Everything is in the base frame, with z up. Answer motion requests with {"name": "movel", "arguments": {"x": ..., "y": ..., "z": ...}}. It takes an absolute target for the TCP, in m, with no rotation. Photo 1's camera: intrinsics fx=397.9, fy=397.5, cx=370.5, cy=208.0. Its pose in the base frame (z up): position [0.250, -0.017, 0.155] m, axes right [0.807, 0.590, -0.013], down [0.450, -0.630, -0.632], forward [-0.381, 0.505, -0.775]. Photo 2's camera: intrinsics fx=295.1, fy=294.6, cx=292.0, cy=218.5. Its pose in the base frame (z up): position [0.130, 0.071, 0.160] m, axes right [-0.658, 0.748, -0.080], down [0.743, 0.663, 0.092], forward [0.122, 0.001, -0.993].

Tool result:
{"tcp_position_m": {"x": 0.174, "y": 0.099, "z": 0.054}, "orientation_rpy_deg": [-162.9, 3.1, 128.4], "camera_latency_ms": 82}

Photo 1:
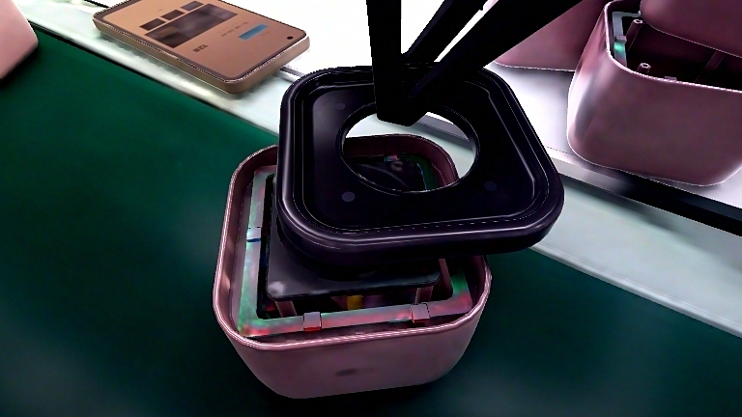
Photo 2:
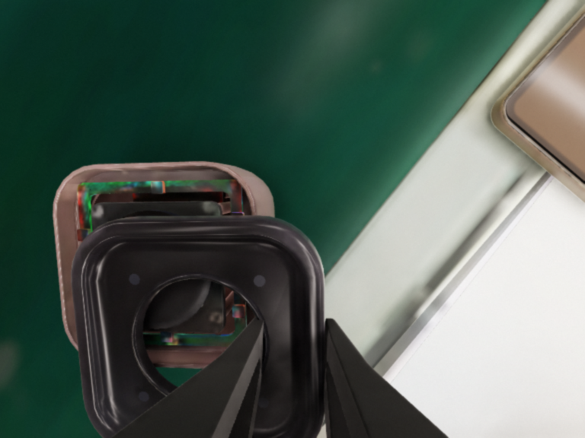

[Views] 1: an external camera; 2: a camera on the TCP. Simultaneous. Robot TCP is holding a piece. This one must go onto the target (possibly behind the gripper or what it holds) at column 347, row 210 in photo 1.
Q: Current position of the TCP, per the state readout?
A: {"x": 0.174, "y": 0.099, "z": 0.054}

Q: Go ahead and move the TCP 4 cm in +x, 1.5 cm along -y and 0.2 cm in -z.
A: {"name": "movel", "arguments": {"x": 0.214, "y": 0.084, "z": 0.052}}

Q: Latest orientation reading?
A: [-162.9, 3.1, 128.4]

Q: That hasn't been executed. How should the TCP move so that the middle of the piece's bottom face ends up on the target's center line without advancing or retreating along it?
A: {"name": "movel", "arguments": {"x": 0.171, "y": 0.068, "z": 0.054}}
